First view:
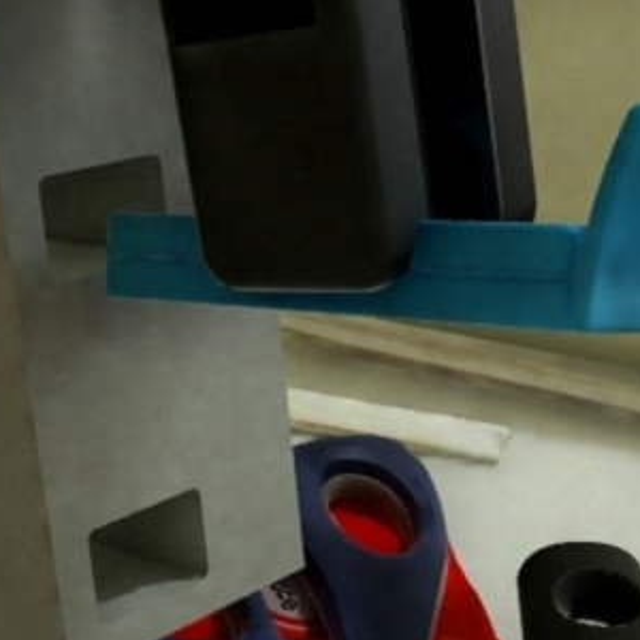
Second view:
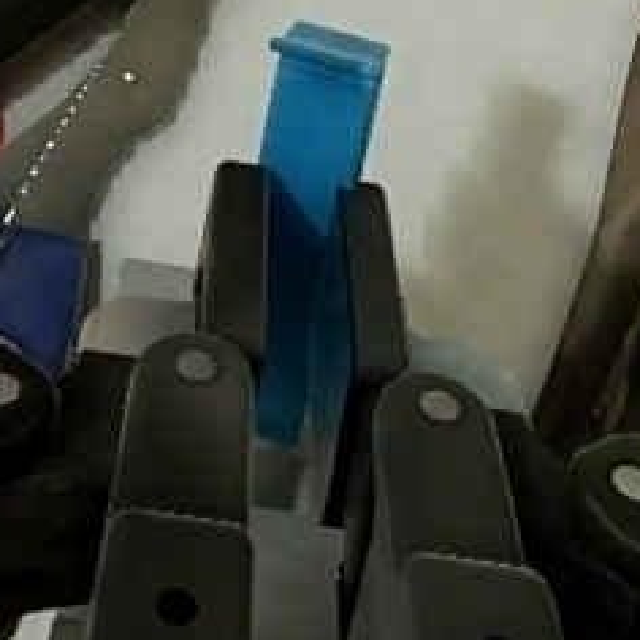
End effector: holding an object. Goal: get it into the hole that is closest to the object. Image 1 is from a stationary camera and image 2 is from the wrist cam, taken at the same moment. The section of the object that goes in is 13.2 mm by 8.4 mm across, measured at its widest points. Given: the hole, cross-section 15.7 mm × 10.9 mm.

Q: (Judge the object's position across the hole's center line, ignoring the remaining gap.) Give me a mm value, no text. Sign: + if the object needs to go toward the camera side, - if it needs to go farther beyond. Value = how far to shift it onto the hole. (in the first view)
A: 1.4
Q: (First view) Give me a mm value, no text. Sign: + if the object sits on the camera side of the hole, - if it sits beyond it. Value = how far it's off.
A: -1.4
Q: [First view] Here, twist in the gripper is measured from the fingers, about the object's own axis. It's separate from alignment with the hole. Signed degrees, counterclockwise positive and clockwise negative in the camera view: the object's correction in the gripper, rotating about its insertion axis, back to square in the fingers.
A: 14°
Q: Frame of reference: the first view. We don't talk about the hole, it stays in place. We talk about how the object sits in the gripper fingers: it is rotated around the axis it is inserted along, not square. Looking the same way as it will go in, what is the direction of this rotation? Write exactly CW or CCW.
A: CW
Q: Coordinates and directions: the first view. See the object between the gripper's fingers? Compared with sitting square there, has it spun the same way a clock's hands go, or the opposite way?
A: It has spun the same way as a clock's hands, by 14°.
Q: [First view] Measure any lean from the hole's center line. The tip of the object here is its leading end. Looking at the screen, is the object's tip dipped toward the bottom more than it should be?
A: Yes
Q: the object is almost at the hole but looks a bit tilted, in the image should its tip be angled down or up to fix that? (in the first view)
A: its tip should be angled up.
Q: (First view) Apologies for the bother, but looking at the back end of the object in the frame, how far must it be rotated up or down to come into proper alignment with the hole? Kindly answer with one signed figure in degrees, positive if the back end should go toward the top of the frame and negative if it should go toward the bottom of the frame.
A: -3°
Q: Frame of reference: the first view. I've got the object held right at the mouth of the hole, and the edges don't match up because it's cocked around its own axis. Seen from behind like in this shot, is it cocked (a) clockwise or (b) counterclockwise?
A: a
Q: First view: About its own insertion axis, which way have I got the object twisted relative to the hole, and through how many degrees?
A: Clockwise, through 14 degrees.
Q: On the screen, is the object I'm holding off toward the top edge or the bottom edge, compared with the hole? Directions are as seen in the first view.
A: bottom
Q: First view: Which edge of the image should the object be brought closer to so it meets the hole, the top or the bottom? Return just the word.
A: top
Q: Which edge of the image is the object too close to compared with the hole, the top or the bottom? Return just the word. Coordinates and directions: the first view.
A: bottom
